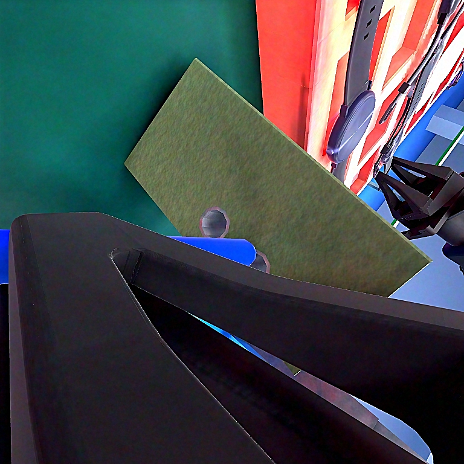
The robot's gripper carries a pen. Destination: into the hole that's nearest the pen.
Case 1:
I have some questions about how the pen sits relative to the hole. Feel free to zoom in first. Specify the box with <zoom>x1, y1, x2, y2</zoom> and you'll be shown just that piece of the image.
<zoom>210, 210, 310, 310</zoom>
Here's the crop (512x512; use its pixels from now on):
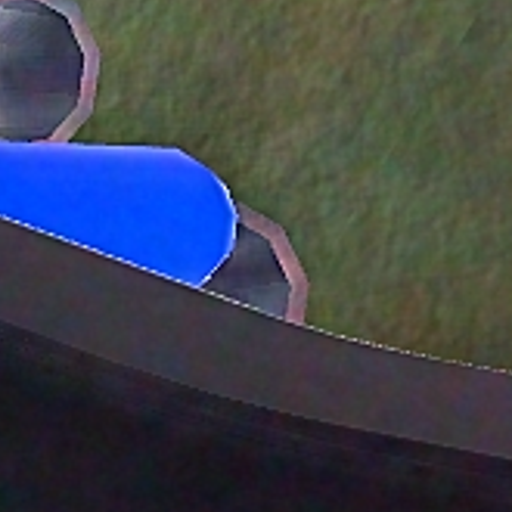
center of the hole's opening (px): (215, 295)
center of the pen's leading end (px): (196, 223)
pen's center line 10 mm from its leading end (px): (65, 225)
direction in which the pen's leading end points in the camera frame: [0.67, 0.04, 0.74]
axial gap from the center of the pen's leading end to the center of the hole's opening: 9.0 mm
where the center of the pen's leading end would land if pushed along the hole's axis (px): (260, 219)
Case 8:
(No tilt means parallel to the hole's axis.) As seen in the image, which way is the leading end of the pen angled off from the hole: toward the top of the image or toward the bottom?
bottom
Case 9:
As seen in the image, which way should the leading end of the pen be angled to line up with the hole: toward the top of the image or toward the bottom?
top
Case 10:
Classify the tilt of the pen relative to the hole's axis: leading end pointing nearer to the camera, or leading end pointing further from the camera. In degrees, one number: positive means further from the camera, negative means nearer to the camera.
-14.7
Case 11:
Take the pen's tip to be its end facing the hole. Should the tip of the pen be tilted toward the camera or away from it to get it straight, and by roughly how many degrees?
Away from the camera, 14.7°
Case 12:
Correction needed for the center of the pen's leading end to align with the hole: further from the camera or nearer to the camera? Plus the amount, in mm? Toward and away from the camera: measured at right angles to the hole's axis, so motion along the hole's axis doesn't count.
further, 3.4 mm
